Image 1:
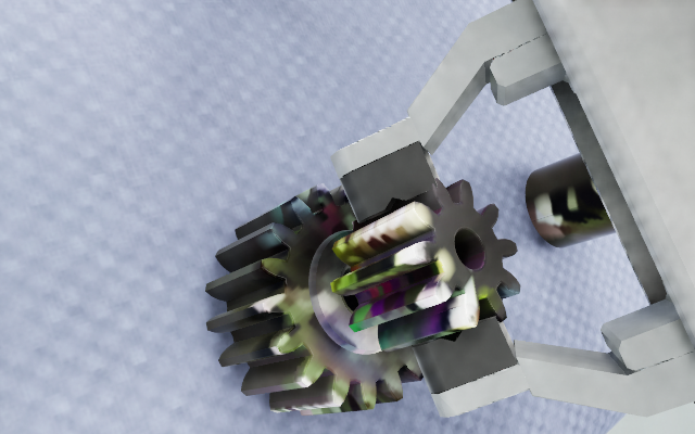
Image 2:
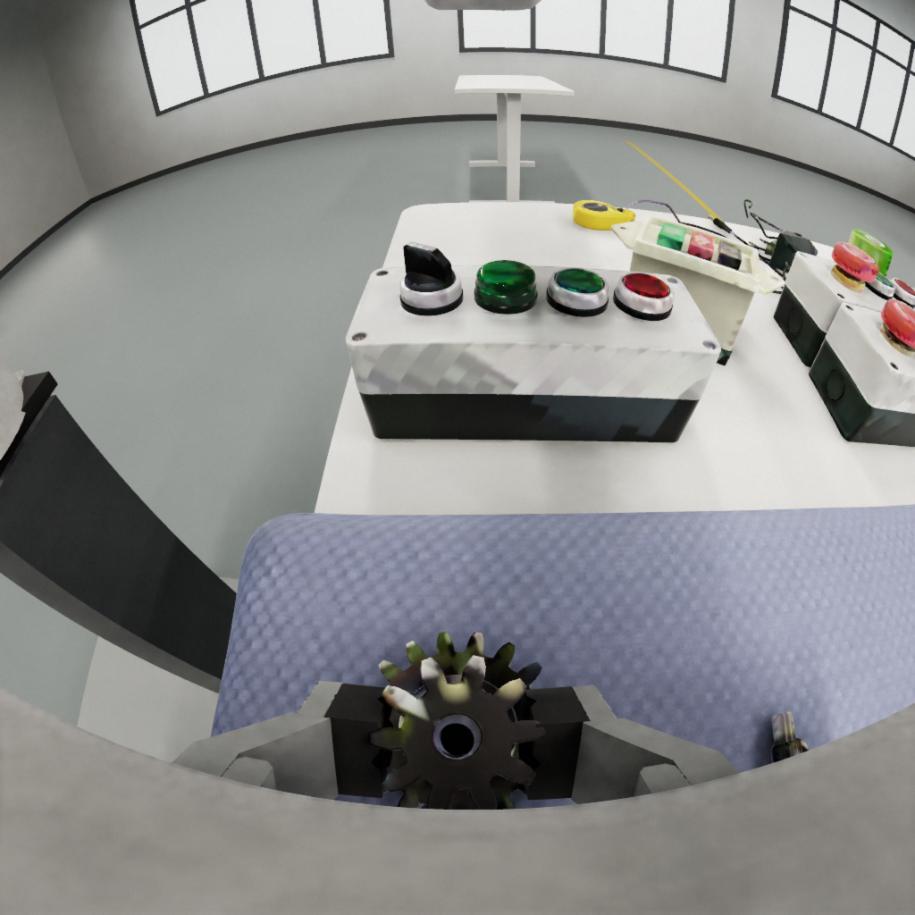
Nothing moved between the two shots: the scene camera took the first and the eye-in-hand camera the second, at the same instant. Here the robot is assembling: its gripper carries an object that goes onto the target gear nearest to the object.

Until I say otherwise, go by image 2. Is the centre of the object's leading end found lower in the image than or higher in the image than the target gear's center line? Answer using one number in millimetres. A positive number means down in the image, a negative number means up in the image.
2.7

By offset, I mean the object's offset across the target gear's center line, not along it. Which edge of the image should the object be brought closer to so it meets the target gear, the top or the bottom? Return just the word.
top

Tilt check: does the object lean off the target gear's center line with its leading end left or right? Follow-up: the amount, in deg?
Left, 3°

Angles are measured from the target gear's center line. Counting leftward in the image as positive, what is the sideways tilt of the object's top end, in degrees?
-3°

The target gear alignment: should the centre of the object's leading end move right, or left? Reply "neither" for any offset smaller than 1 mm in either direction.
neither

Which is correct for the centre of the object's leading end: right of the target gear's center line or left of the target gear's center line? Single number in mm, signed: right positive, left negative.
-0.3

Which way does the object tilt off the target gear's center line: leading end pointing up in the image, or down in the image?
Up

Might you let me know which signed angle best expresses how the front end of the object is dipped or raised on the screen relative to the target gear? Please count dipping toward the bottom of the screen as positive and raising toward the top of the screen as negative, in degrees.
-2°

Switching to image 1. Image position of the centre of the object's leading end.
[384, 283]

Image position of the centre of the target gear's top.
[365, 289]

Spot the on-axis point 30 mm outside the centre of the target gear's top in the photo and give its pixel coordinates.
[469, 257]

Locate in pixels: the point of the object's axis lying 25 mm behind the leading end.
[470, 249]

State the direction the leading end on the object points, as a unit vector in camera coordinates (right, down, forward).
[-0.61, 0.33, 0.72]

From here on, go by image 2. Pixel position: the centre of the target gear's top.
[457, 729]

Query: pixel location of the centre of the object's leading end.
[455, 740]

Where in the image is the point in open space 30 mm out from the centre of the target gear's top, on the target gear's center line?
[449, 716]

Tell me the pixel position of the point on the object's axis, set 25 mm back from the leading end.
[456, 736]

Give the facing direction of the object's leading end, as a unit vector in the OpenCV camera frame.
[-0.01, 0.60, 0.80]

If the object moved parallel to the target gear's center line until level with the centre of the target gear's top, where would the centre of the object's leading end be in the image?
[456, 741]

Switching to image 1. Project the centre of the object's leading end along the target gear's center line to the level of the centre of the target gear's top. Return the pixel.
[374, 286]

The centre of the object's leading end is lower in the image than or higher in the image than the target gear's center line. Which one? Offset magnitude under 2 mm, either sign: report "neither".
neither
